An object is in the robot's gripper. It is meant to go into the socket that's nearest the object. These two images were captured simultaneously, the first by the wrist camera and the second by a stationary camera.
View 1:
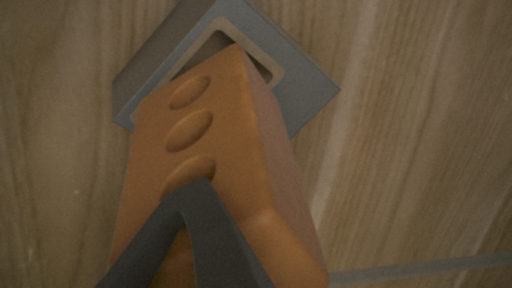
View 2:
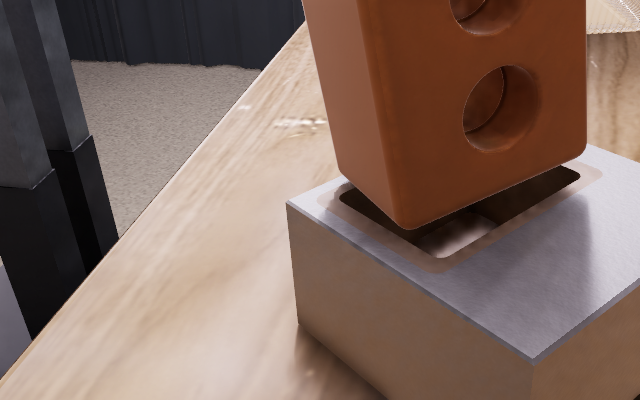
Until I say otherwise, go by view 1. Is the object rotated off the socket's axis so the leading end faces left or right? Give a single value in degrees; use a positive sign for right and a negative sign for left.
+8
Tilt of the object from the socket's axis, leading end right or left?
right
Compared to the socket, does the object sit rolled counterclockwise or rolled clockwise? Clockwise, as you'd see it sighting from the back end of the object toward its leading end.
clockwise
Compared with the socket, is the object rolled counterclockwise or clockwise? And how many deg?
14° clockwise
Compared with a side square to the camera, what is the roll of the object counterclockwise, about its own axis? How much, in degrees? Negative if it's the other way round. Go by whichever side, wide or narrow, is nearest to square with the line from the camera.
+31
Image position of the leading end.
(209, 100)
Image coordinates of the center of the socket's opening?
(208, 95)
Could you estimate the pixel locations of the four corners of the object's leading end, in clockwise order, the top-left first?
(139, 99), (236, 39), (276, 100), (185, 152)
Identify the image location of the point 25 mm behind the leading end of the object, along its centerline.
(210, 129)
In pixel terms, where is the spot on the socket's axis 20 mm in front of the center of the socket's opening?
(215, 116)
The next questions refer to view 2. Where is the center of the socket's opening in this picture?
(460, 186)
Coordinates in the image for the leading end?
(458, 167)
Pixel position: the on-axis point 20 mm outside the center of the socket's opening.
(463, 118)
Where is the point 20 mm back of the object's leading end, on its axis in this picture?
(451, 98)
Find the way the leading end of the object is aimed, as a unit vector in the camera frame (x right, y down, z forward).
[0.20, 0.83, 0.52]
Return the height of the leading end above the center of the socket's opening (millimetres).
5.5
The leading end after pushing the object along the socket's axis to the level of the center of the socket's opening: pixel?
(458, 185)
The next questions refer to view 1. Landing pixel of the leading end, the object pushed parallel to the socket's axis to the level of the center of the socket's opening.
(207, 94)
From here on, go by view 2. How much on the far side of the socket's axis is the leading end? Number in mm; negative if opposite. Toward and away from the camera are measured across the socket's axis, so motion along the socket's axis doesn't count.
+0.5
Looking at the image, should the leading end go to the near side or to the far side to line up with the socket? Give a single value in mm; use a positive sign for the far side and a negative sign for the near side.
-0.5
